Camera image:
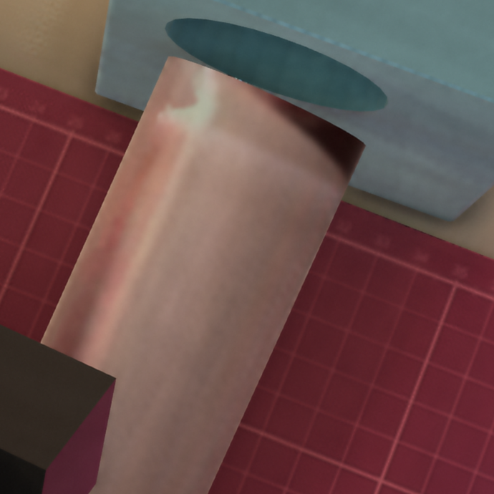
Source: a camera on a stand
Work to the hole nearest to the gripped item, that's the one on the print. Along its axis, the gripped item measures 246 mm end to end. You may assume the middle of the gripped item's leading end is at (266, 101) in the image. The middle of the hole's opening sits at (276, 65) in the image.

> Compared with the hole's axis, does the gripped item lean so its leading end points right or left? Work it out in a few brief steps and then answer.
Leading end at (266, 101)
50 mm back along its center line: (166, 326)
If it were straight, that would be at (185, 331)
The difference has a component of 19.5 px left
At about 5.0 px/mm, that's 19.5 / 5.0 = 3.9 mm
Its tail end leans asin(3.9 / 50) = 4° that way, so its leading end points right
Final answer: Right
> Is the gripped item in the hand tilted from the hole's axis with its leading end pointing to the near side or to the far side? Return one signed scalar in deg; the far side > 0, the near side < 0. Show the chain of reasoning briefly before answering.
If it were straight, the gripped item would be seen about 76° from end-on
It's seen about 85° from end-on
Its tail end leans 85 - 76 = 9° to the far side, so its leading end points to the near side
Final answer: -9
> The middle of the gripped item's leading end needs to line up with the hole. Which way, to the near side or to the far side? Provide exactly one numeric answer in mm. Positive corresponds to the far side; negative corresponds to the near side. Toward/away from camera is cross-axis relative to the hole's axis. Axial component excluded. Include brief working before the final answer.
Leading end at (266, 101), hole at (276, 65)
Gap along the axis ≈ 7.8 mm
Pushed straight in, it lands at (279, 66)
Its miss has a component of 0.7 px to the near side
Scale that way ≈ 1.29 px/mm
Offset = 0.7 / 1.29 = 0.5 mm
Final answer: 0.5
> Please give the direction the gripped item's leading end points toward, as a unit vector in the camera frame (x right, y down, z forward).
[0.40, -0.91, 0.09]
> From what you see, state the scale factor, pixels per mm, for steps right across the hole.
4.9
